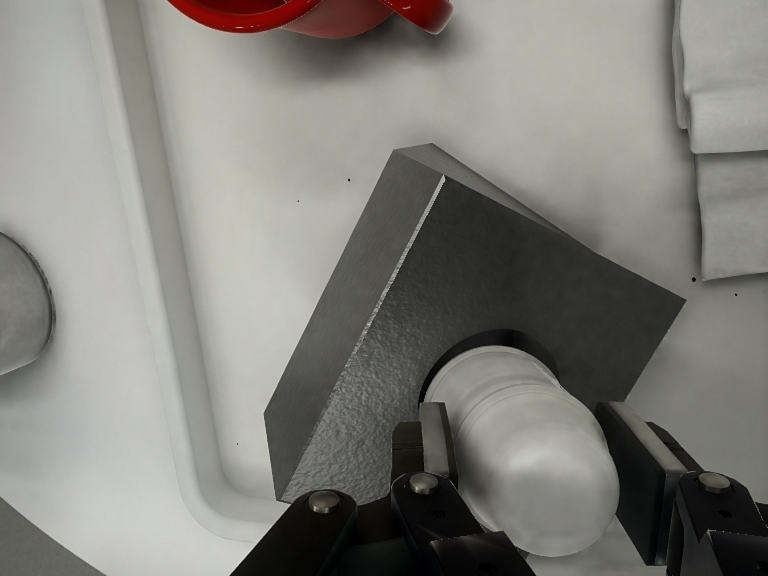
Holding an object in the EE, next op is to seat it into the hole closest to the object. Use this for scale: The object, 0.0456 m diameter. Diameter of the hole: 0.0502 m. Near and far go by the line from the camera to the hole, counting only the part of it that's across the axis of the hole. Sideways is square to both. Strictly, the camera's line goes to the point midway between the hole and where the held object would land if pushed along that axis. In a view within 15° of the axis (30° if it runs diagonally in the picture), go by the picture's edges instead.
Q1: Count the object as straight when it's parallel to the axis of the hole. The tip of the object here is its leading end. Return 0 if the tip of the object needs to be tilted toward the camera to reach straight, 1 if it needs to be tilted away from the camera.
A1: 0
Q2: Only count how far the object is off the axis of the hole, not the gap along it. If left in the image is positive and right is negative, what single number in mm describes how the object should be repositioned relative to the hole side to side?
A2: -2.7 mm
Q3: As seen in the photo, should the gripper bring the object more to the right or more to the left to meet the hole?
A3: It should bring it more to the right.
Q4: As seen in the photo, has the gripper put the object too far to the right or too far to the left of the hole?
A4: It has put it too far to the left.
